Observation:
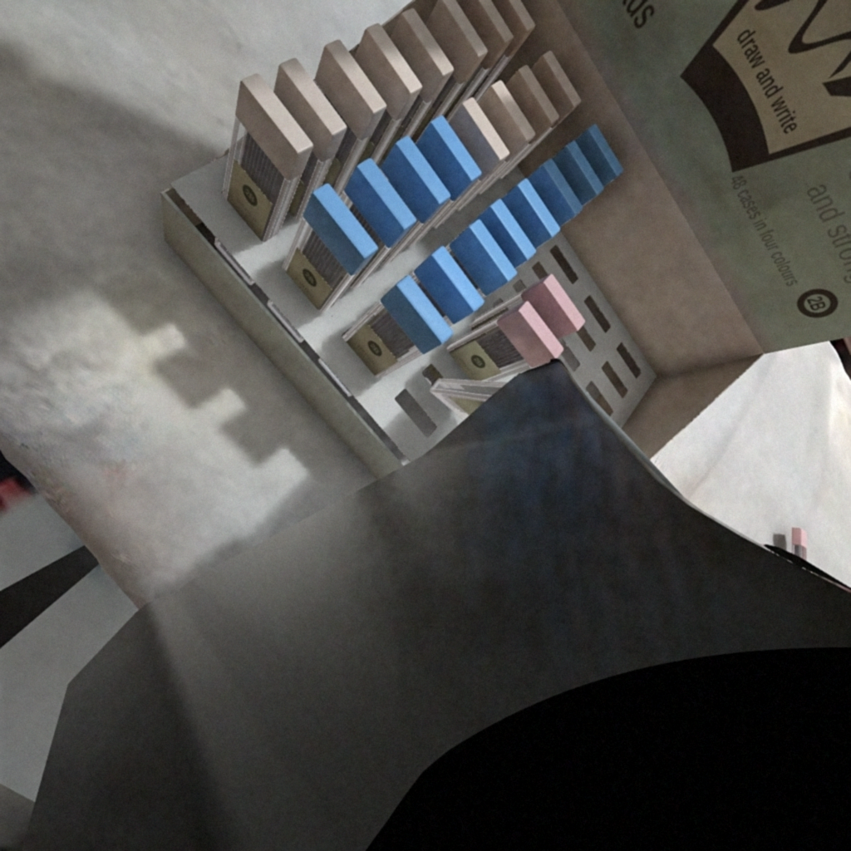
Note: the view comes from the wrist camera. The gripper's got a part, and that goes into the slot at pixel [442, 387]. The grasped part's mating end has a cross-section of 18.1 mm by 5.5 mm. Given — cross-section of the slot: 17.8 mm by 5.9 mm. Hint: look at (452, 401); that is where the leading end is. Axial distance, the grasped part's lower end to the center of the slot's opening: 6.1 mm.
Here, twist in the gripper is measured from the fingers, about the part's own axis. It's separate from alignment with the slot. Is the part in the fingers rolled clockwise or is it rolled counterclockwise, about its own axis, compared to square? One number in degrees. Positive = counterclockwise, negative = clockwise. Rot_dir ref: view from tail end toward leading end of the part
8
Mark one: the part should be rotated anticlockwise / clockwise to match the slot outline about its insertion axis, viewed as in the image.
clockwise
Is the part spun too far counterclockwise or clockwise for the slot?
Counterclockwise
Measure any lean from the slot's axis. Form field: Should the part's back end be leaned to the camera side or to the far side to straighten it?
The back end should be leaned 14° to the far side.
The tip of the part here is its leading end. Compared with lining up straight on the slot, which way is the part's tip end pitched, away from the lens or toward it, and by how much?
Away from the lens, 14°
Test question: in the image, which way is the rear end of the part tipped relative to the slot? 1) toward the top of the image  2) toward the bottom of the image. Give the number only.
2
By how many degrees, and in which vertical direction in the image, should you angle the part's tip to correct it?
9° down
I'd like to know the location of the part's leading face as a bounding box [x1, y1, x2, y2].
[428, 377, 476, 424]
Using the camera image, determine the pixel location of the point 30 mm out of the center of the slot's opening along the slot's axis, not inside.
(493, 367)
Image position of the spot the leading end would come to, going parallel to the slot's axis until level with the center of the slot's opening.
(443, 404)
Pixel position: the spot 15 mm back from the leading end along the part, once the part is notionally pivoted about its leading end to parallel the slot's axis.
(478, 393)
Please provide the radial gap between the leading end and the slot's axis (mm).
6.0
